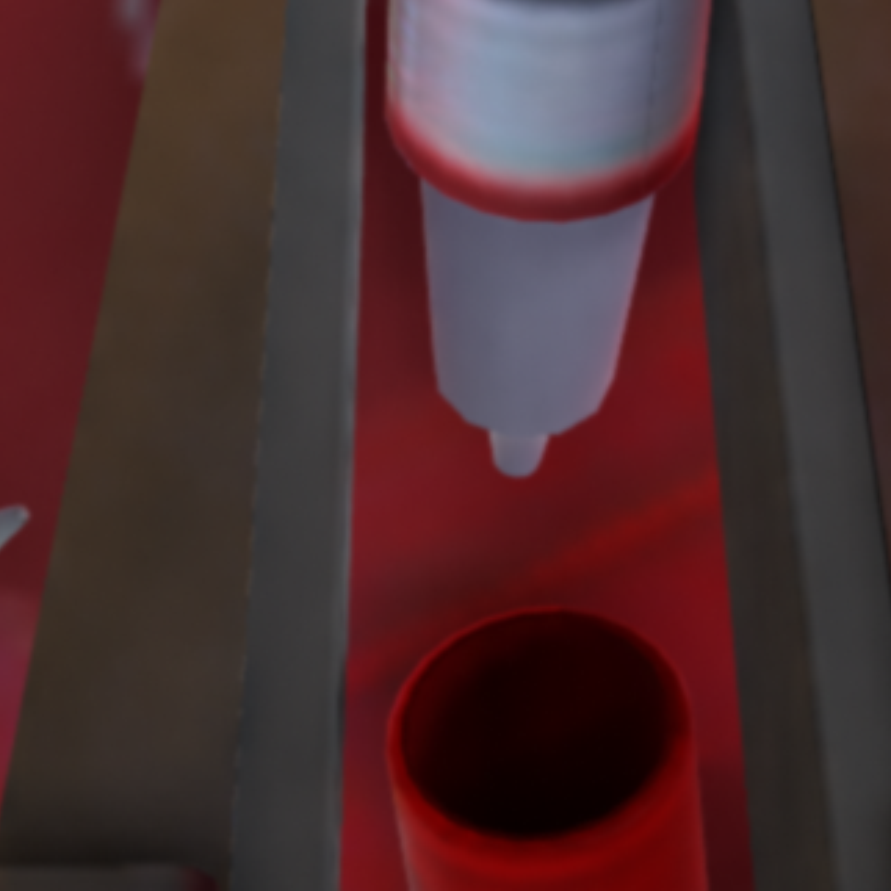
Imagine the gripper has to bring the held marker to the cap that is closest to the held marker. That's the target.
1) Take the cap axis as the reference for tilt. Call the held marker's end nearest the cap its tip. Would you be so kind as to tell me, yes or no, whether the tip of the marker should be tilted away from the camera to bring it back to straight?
No

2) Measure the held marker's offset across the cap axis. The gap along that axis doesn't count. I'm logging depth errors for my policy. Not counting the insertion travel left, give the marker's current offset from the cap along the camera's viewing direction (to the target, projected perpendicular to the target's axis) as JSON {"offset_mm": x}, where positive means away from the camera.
{"offset_mm": 2.9}

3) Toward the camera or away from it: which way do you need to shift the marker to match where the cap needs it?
Toward

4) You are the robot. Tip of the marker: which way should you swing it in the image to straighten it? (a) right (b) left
a

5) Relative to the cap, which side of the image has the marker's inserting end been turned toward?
Left

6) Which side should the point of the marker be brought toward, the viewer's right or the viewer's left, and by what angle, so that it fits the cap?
The viewer's right, 8°
